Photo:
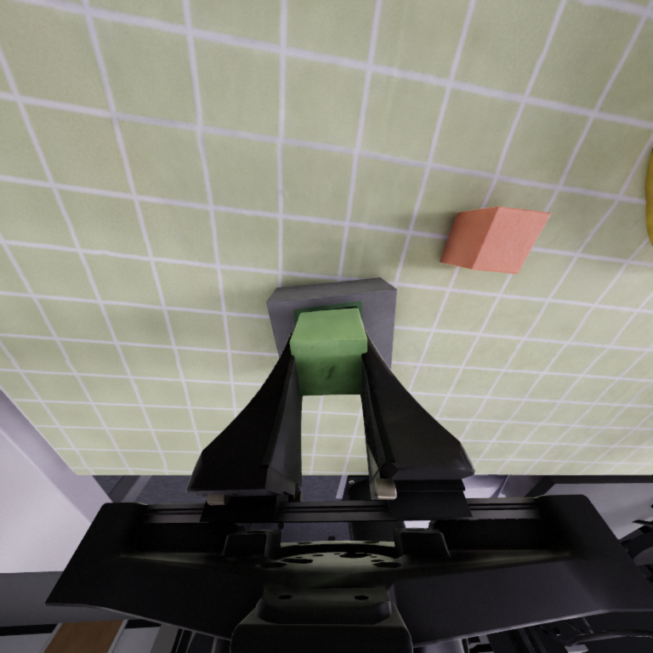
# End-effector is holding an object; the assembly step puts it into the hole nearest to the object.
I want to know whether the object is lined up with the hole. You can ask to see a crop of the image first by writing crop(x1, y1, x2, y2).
crop(250, 260, 400, 410)
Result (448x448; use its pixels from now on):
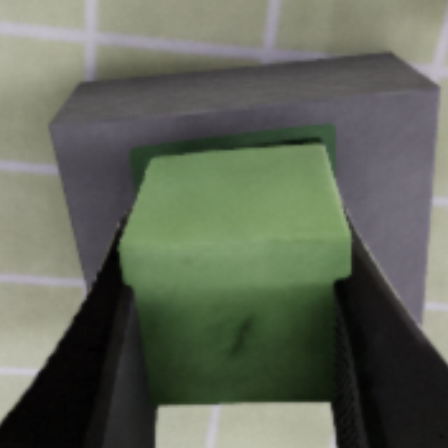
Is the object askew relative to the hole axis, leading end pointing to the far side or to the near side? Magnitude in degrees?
Far side, 1°
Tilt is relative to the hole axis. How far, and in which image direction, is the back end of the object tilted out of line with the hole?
4° to the left
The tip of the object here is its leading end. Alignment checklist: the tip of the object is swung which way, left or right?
right
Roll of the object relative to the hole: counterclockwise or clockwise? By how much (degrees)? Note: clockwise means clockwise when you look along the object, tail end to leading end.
Clockwise, 1°
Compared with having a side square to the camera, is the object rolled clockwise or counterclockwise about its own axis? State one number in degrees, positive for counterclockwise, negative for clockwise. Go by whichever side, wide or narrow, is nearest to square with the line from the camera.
3
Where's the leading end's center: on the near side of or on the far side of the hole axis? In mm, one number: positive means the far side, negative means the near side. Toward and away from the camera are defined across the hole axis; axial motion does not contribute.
-6.4
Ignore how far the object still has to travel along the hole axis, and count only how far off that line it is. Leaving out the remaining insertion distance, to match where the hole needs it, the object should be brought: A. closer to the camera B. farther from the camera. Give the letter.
B
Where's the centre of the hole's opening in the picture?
(238, 224)
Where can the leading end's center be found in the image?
(240, 225)
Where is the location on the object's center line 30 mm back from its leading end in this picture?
(239, 310)
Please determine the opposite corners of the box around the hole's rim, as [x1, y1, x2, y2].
[139, 136, 324, 302]
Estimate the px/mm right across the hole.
4.2
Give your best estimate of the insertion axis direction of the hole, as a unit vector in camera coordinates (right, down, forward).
[-0.04, -0.44, 0.90]
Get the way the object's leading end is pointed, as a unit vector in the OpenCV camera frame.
[0.02, -0.43, 0.90]
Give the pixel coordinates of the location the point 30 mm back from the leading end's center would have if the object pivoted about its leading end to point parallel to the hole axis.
(251, 311)
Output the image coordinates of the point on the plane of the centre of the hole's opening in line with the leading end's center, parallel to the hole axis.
(237, 200)
